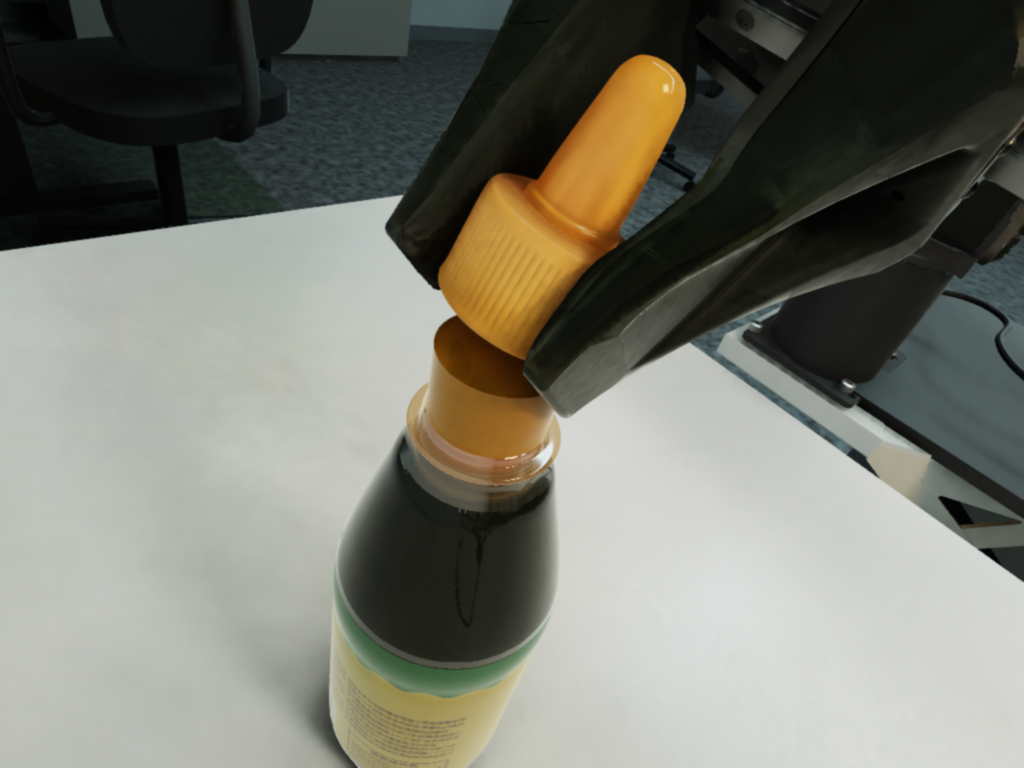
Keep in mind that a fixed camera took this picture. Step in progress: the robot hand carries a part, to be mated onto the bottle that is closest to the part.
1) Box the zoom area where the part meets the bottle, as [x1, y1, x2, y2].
[260, 0, 880, 620]
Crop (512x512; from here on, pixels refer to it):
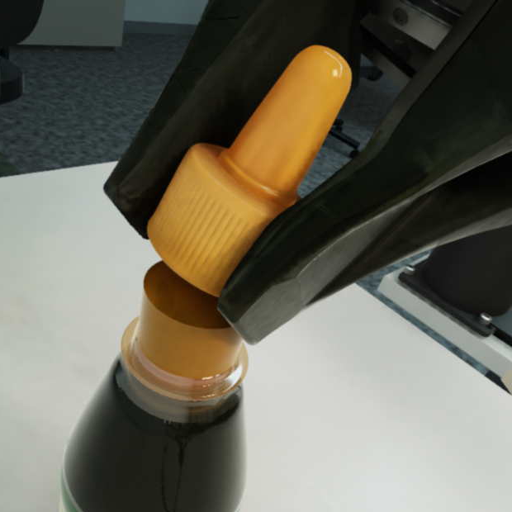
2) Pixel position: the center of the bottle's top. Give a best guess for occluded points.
(201, 289)
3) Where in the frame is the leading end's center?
(209, 256)
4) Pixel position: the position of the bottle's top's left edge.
(144, 275)
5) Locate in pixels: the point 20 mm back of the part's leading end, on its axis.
(256, 180)
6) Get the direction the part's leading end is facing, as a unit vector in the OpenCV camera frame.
[-0.47, 0.71, 0.52]
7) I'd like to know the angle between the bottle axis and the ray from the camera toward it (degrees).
53
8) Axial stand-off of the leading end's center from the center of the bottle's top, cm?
0.45 cm
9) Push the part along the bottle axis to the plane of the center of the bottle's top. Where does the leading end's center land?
(205, 273)
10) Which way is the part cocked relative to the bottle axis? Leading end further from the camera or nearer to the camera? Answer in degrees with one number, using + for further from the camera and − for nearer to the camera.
-6
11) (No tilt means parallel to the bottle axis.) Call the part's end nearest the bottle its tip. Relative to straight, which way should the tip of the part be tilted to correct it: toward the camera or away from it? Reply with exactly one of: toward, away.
away
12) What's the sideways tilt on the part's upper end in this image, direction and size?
Right, 16°
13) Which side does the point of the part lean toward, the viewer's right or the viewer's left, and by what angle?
The viewer's left, 16°
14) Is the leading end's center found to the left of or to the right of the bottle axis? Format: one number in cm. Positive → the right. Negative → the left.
0.01
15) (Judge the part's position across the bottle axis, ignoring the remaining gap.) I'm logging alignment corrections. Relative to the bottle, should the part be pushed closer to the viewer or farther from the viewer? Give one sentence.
It should be pushed closer to the viewer.
